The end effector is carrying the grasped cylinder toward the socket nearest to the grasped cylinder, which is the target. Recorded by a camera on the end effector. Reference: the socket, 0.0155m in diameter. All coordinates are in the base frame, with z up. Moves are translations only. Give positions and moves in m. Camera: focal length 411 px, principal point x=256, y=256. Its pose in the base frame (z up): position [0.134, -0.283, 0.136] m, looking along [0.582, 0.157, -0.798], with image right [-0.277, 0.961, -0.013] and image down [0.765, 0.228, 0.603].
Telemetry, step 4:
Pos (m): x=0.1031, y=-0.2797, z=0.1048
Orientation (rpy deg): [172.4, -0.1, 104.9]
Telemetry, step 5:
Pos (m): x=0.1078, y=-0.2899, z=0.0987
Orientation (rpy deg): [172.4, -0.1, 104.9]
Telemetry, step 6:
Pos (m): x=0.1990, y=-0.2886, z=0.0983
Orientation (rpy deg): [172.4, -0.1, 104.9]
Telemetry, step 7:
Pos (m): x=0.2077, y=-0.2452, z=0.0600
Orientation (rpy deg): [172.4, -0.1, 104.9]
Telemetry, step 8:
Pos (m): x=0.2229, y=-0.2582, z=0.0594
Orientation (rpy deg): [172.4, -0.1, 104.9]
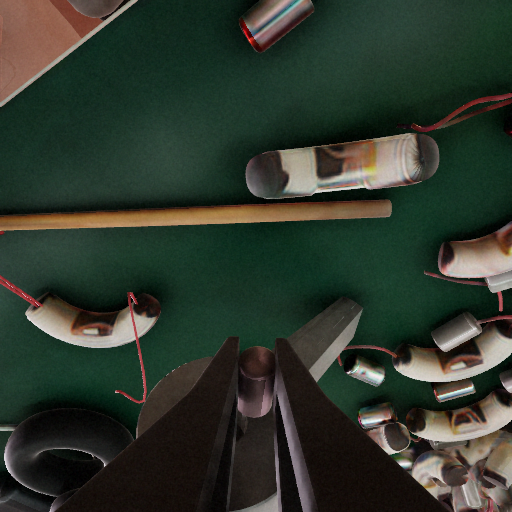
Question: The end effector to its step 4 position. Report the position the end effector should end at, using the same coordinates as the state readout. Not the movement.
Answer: x=0.1031, y=-0.2797, z=0.1048

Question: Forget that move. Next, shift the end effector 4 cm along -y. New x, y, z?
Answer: x=0.2229, y=-0.2982, z=0.0594
